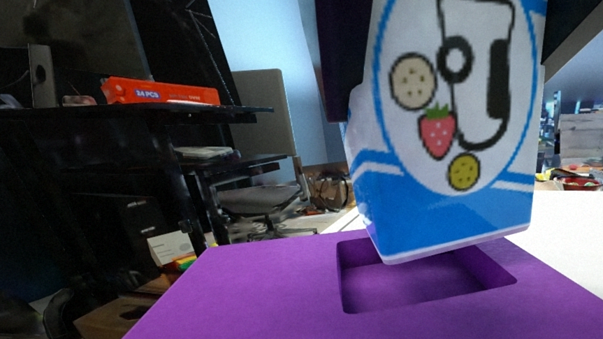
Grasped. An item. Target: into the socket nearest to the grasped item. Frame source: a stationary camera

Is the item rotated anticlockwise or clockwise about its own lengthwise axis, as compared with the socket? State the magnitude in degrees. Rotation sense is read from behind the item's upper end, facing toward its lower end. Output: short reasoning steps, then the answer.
Across its lower end, its midline runs from [369, 237] to [491, 209]
Matched to the socket, that would run from [368, 236] to [492, 210]
So it's rolled about 2° anticlockwise
Answer: 2° anticlockwise
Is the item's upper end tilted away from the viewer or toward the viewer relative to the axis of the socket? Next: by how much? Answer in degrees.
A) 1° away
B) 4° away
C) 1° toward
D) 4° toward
D
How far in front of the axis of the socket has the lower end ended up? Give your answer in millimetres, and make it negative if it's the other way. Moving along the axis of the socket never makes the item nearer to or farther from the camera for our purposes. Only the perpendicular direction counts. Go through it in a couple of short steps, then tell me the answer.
Lower end at [433, 223], socket at [412, 258]
Gap along the axis ≈ 8.6 mm
Pushed straight in, it lands at [433, 250]
Its miss has a component of 8.5 px away from the viewer
Scale that way ≈ 1.45 px/mm
Offset = 8.5 / 1.45 = 5.9 mm
Answer: -5.9
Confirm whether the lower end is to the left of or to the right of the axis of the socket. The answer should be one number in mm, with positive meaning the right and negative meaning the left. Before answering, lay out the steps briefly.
Lower end at [433, 223], socket at [412, 258]
Gap along the axis ≈ 8.6 mm
Pushed straight in, it lands at [433, 250]
Its miss has a component of 21.0 px to the right
Scale that way ≈ 3.42 px/mm
Offset = 21.0 / 3.42 = 6.1 mm
Answer: +6.1
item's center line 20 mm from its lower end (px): [427, 151]
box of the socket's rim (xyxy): [334, 226, 522, 318]
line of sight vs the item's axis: 67°
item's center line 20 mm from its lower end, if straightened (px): [433, 150]
